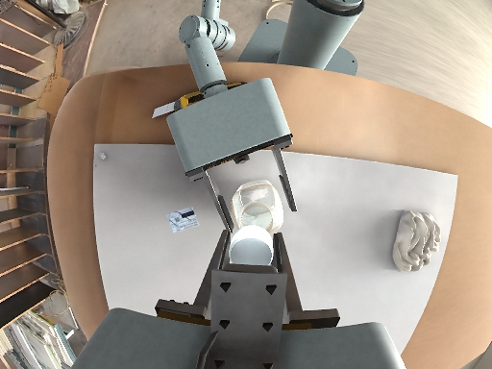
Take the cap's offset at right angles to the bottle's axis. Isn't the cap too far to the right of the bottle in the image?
No

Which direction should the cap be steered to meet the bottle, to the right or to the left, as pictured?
It should be steered to the right.

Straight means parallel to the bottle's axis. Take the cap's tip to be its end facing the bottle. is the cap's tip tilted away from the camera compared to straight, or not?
no

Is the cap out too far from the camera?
Yes

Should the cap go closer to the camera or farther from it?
Closer
